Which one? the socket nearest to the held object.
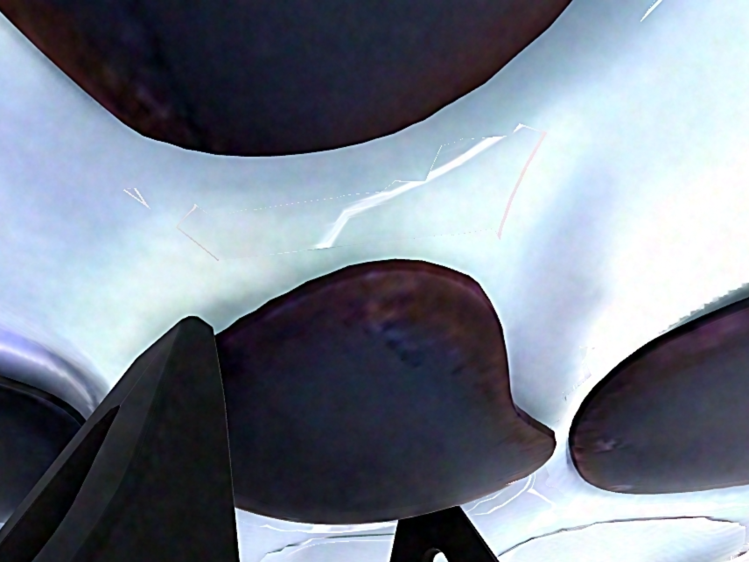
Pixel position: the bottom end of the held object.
x=349, y=445
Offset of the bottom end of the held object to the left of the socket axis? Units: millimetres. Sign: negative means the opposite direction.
-0.5
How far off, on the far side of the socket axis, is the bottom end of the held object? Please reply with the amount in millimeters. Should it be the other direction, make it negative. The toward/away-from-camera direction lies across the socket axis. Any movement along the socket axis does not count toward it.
-12.6
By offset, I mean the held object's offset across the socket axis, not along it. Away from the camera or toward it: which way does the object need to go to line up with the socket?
away
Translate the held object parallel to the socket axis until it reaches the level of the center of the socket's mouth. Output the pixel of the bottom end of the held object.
x=349, y=417
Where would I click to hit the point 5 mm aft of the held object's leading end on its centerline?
x=350, y=466
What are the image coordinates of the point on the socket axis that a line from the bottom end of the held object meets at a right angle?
x=348, y=477
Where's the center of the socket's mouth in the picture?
x=347, y=451
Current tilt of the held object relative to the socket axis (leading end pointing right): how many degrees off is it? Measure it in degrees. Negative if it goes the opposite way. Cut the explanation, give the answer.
0
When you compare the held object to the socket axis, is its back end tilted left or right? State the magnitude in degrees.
0°
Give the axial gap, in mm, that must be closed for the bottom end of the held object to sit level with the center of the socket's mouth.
7.6 mm
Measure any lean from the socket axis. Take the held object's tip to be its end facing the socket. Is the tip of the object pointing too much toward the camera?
Yes
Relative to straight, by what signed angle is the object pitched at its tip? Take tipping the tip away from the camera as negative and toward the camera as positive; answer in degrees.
+8°
